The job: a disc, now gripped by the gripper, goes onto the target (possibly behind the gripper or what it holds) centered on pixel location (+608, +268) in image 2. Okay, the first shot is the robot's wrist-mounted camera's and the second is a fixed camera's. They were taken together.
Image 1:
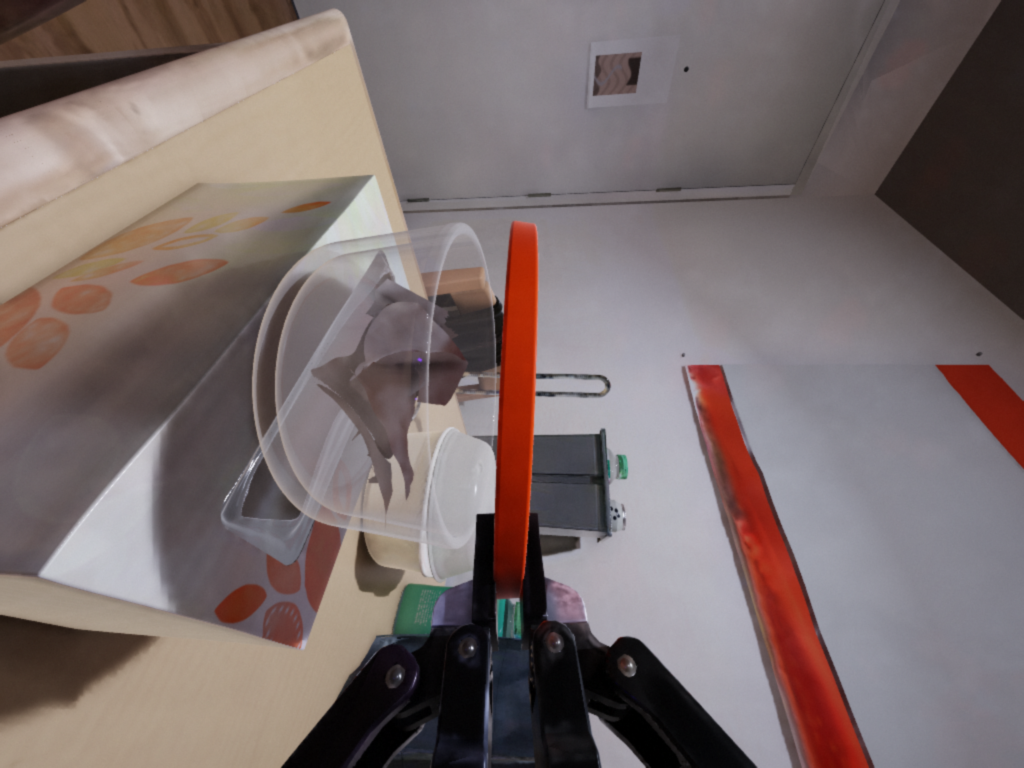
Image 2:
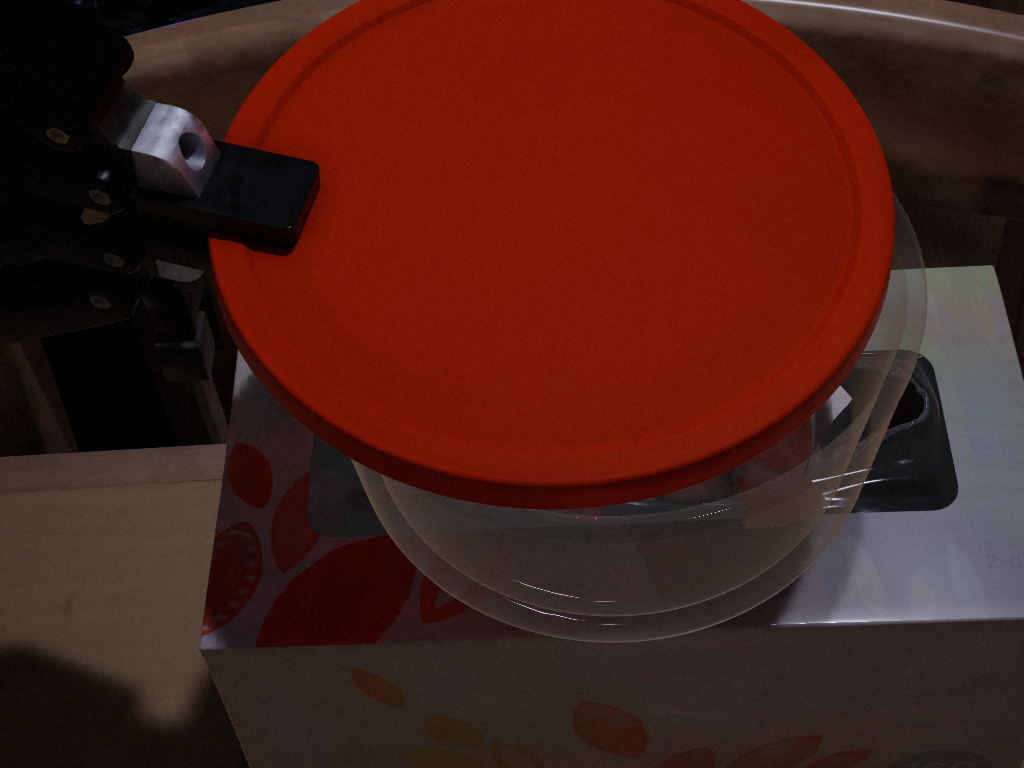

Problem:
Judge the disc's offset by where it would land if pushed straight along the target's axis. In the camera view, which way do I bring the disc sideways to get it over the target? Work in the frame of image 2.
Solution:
To the right
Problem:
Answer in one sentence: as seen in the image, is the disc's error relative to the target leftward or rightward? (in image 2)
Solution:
Its error is leftward.
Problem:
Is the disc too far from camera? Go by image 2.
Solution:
Yes
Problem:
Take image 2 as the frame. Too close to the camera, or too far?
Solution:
Too far.
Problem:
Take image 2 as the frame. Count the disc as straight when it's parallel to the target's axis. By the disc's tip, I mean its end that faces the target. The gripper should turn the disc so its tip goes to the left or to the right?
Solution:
So the tip goes to the right.
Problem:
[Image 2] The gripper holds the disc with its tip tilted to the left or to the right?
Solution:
The tip is tilted to the left.
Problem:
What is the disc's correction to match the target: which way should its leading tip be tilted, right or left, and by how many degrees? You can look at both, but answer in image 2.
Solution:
Right, 2 degrees
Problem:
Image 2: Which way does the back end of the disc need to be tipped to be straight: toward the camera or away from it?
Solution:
The back end needs to be tipped away from the camera.
